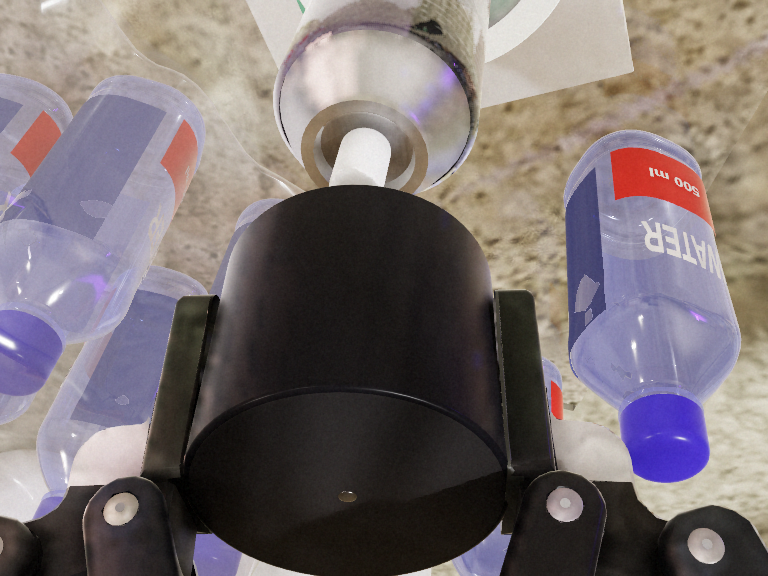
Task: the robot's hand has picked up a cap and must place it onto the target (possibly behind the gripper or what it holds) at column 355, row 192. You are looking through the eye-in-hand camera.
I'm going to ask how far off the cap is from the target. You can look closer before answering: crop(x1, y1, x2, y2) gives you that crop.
crop(190, 80, 540, 430)
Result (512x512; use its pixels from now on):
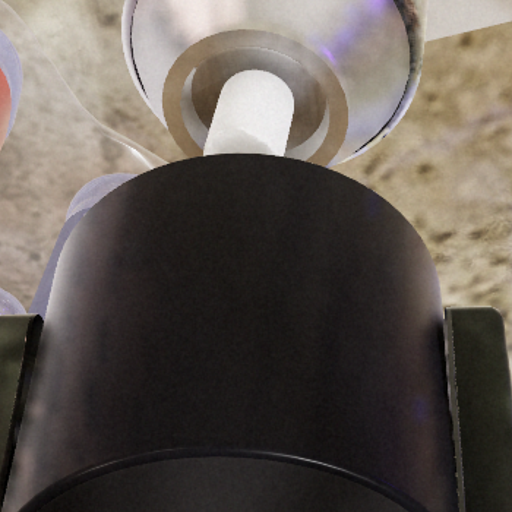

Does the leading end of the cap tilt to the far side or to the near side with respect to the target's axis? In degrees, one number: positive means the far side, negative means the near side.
2

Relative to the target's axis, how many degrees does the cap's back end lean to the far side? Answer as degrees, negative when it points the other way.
-2

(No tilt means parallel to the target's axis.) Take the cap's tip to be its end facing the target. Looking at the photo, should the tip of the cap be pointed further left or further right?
It should be pointed further right.

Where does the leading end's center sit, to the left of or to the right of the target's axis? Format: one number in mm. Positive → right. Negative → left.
5.5
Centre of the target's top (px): (241, 165)
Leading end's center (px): (247, 309)
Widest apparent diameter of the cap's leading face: 387 px
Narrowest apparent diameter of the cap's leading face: 284 px
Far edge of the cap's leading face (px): (216, 434)
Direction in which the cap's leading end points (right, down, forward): [0.02, -0.67, 0.74]
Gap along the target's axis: 30.9 mm
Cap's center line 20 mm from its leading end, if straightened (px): (223, 420)
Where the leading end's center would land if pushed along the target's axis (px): (277, 169)
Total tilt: 6°
